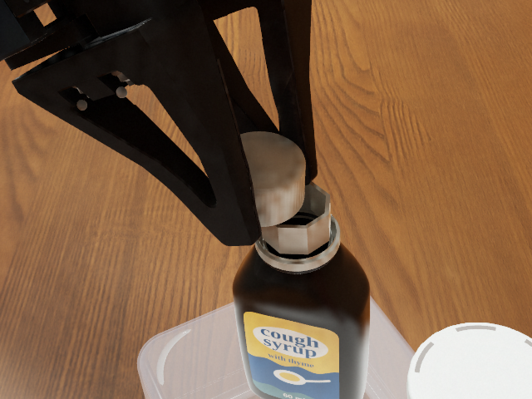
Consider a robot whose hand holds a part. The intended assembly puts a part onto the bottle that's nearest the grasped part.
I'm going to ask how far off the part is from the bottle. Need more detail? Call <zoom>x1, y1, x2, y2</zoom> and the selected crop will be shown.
<zoom>130, 30, 380, 280</zoom>
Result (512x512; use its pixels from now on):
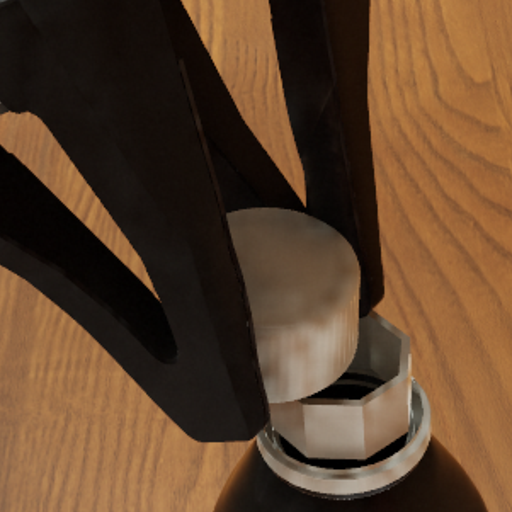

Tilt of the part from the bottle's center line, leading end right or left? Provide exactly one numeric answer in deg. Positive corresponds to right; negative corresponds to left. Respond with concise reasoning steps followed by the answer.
Leading end at (265, 336)
10 mm back along its center line: (266, 291)
If it were straight, that would be at (260, 289)
The difference has a component of 5.5 px right
At about 6.36 px/mm, that's 5.5 / 6.36 = 0.9 mm
Its top leans asin(0.9 / 10) = 5° that way, so its leading end points left
Answer: -5

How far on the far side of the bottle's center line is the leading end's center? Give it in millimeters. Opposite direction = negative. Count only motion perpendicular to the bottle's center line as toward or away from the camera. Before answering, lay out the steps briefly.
Leading end at (265, 336), bottle at (338, 355)
Gap along the axis ≈ 3.9 mm
Pushed straight on, it lands at (267, 353)
Its miss has a component of 8.2 px away from the camera
Scale that way ≈ 4.19 px/mm
Offset = 8.2 / 4.19 = 2.0 mm
Answer: 2.0

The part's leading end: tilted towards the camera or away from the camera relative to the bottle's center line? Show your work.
Leading end at (265, 336)
10 mm back along its center line: (266, 291)
If it were straight, that would be at (260, 289)
The difference has a component of 2.1 px towards the camera
At about 4.14 px/mm, that's 2.1 / 4.14 = 0.5 mm
Its top leans asin(0.5 / 10) = 3° that way, so its leading end points away from the camera
Answer: Away
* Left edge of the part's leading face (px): (173, 338)
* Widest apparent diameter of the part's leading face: 184 px
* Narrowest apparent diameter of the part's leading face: 130 px
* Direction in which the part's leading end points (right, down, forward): [-0.02, 0.70, 0.71]
